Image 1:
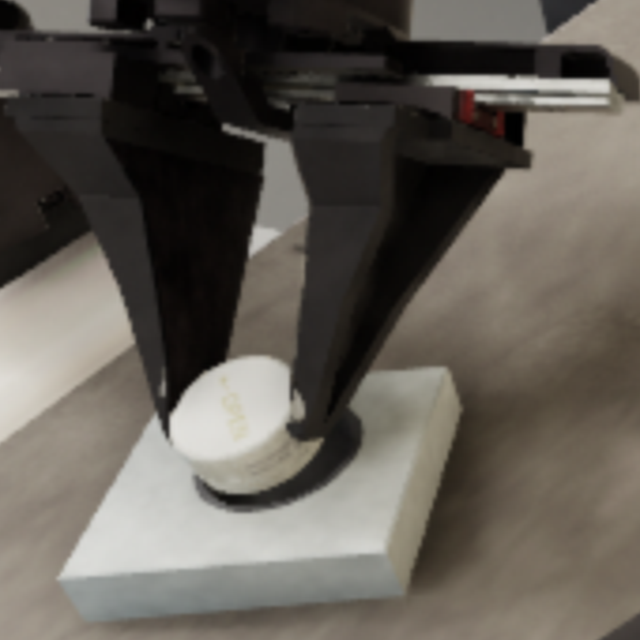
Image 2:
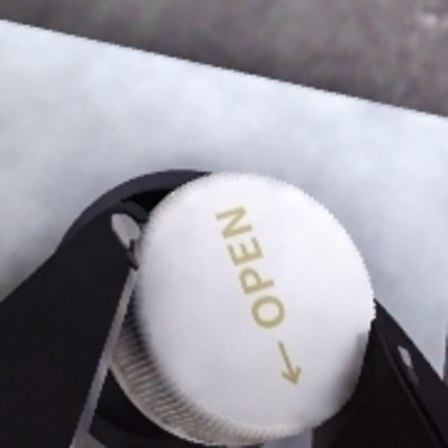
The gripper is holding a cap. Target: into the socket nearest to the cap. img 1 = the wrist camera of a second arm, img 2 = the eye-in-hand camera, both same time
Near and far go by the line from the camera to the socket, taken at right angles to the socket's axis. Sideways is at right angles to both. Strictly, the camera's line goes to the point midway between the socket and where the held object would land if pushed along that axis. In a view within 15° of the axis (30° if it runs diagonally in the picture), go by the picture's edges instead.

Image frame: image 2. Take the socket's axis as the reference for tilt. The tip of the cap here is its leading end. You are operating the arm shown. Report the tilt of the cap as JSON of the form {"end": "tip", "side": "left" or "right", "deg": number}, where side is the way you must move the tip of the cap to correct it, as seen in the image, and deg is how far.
{"end": "tip", "side": "right", "deg": 5}
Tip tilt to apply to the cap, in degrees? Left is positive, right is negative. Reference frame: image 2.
-5°
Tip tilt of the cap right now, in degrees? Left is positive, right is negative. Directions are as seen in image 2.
+5°
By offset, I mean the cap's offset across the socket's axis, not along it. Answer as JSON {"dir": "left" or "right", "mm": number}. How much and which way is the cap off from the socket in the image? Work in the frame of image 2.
{"dir": "right", "mm": 2}
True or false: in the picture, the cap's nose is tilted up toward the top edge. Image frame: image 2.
False
